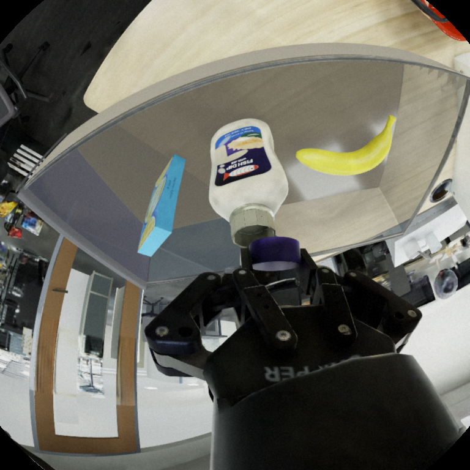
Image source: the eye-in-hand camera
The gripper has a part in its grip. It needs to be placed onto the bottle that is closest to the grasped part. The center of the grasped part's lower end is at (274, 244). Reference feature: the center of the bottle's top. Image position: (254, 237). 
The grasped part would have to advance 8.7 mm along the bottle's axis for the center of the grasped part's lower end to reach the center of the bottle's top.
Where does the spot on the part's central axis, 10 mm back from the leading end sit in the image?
(274, 257)
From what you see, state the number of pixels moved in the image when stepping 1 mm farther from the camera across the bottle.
0.7
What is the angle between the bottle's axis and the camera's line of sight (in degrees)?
57.7
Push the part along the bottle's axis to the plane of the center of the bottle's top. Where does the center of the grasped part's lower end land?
(272, 235)
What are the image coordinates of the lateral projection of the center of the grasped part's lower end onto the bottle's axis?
(255, 246)
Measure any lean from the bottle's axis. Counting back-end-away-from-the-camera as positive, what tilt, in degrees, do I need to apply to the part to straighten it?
-13.4 degrees
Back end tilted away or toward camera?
away
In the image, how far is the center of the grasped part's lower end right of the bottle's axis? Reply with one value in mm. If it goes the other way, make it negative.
15.0
